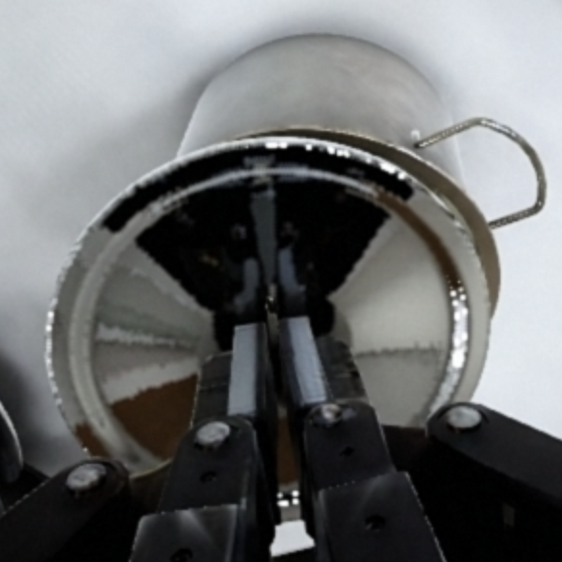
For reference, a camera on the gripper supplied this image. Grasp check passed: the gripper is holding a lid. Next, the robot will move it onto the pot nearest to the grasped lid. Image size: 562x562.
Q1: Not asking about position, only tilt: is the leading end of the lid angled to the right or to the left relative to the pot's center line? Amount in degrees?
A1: left, 7°
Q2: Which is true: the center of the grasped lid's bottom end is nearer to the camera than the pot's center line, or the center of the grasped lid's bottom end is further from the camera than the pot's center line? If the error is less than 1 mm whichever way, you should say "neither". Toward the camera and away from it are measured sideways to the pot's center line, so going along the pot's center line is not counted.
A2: nearer
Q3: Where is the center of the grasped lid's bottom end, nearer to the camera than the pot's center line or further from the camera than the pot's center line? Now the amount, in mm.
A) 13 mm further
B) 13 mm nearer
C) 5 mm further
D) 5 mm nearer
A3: D
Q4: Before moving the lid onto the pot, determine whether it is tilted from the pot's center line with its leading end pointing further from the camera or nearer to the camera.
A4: further
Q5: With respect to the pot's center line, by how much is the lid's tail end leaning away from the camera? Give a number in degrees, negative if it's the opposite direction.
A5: -13
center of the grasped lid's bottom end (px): (275, 341)
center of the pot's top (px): (311, 288)
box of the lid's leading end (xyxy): [46, 137, 487, 516]
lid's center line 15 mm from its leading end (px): (278, 384)
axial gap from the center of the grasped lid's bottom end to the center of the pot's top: 24 mm
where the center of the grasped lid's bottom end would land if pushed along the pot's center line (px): (284, 271)
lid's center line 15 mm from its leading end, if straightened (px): (268, 396)
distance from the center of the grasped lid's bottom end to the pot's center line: 9 mm
